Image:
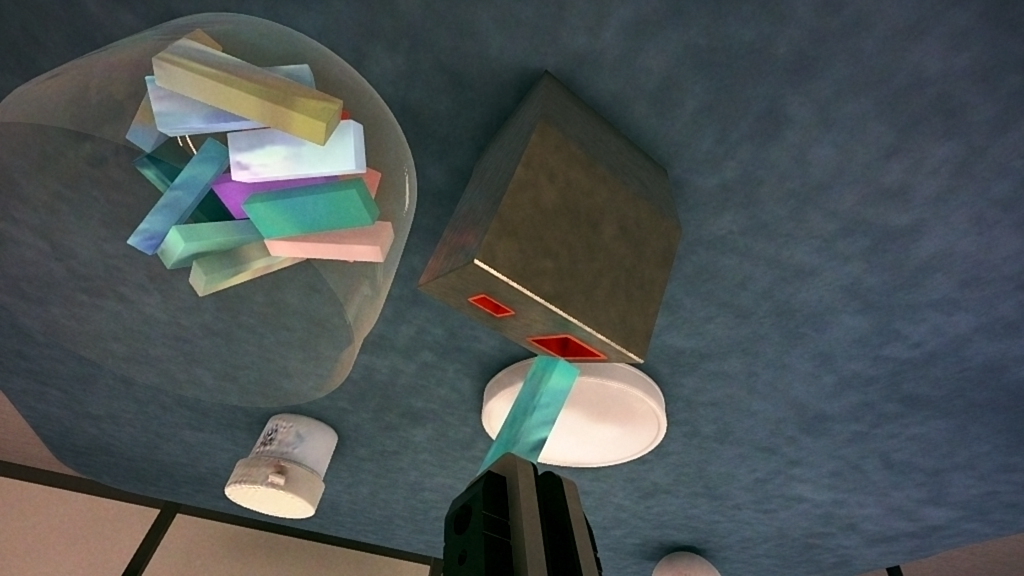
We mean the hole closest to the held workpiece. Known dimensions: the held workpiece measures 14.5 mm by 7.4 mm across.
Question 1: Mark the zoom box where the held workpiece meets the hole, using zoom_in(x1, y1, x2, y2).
zoom_in(470, 300, 690, 520)
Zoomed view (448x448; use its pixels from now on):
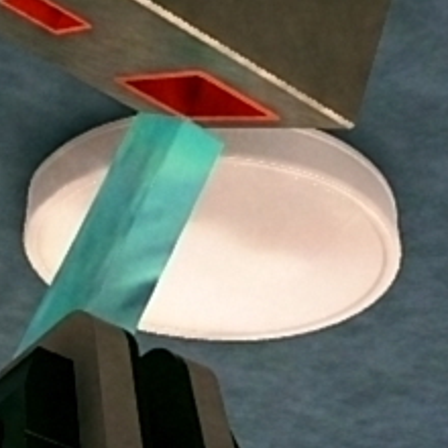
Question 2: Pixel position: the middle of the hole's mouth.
(192, 97)
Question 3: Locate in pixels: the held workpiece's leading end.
(180, 126)
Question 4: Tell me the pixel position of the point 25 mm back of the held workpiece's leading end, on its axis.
(99, 289)
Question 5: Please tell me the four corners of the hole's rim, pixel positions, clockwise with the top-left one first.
(122, 81), (199, 75), (269, 116), (186, 117)
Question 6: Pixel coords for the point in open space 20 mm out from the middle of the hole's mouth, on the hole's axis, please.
(143, 233)
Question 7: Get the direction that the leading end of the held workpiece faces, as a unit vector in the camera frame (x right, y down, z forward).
[0.46, -0.84, 0.28]
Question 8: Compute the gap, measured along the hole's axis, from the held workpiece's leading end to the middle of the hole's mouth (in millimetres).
3.8 mm
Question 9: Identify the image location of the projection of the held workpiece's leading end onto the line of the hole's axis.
(183, 122)
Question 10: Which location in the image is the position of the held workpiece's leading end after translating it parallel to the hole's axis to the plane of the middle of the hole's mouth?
(188, 101)
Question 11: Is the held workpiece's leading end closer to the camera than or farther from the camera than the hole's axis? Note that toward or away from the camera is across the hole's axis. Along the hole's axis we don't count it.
farther
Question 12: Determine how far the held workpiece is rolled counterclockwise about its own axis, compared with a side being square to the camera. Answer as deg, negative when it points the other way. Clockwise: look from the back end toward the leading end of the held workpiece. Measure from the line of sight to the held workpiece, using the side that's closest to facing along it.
-27.6
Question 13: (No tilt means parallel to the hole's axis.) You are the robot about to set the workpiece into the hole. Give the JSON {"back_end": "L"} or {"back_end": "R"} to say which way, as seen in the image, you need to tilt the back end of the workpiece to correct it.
{"back_end": "R"}
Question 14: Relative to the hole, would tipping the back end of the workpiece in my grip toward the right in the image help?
Yes
